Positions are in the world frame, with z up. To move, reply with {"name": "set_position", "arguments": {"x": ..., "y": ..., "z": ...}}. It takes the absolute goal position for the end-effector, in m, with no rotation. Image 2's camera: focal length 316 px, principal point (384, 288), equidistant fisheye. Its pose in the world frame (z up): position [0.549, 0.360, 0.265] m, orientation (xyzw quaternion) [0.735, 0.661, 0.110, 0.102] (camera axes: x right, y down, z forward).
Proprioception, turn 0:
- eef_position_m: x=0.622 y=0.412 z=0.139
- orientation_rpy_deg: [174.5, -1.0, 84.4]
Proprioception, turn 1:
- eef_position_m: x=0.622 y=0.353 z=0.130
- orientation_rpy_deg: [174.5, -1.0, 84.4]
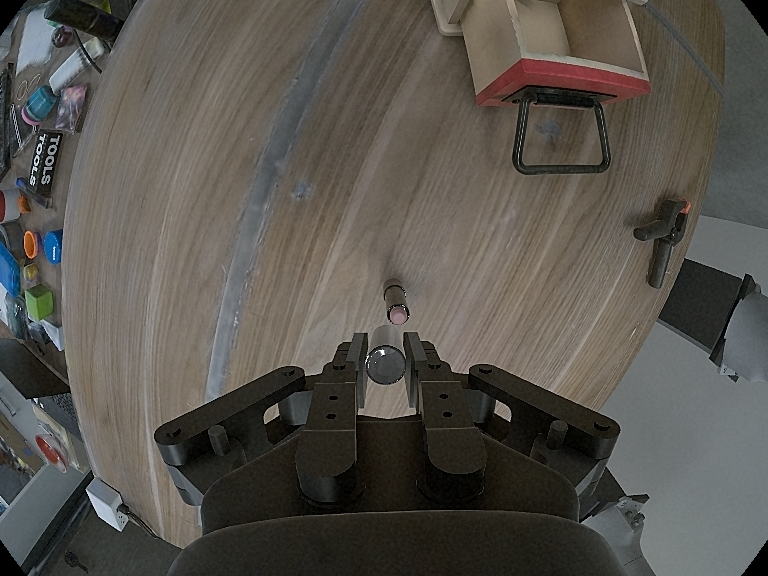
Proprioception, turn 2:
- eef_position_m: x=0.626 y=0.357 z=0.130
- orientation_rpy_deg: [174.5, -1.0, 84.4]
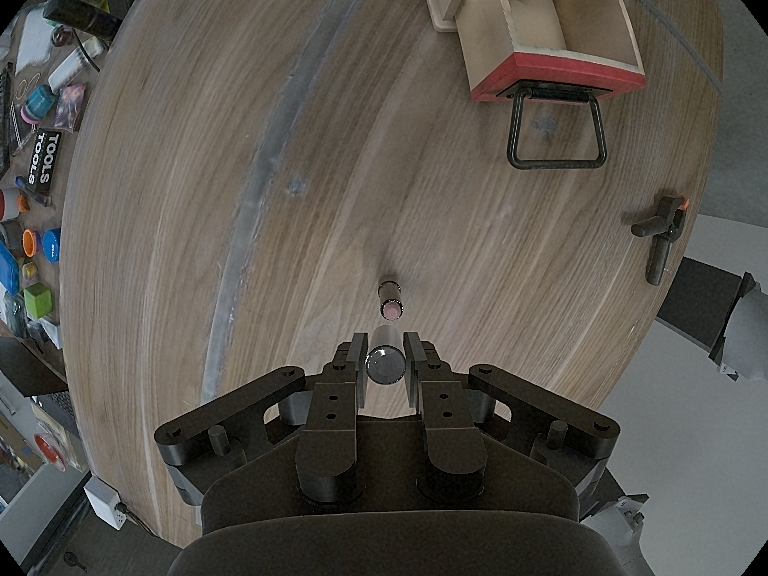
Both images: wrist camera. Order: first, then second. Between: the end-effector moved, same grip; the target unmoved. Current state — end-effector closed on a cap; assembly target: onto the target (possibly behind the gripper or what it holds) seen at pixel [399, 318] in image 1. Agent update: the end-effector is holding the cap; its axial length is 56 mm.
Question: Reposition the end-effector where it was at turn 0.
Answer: {"name": "set_position", "arguments": {"x": 0.622, "y": 0.412, "z": 0.139}}
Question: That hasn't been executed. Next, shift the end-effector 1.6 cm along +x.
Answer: {"name": "set_position", "arguments": {"x": 0.642, "y": 0.357, "z": 0.130}}
